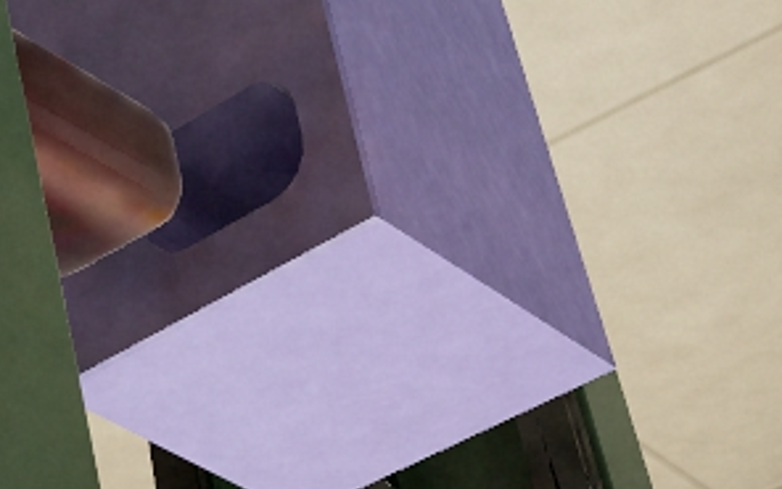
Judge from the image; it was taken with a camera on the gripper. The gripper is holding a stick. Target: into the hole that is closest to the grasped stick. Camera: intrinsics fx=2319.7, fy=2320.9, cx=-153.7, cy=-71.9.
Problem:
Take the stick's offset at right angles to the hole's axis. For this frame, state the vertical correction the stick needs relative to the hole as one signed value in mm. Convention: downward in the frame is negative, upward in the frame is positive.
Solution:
+7.1 mm

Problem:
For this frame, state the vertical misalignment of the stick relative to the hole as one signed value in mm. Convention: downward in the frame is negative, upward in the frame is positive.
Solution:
-7.1 mm

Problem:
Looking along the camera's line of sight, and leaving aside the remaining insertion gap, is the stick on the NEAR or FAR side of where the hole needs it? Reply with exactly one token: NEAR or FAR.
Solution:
NEAR

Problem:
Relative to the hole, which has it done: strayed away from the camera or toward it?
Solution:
toward
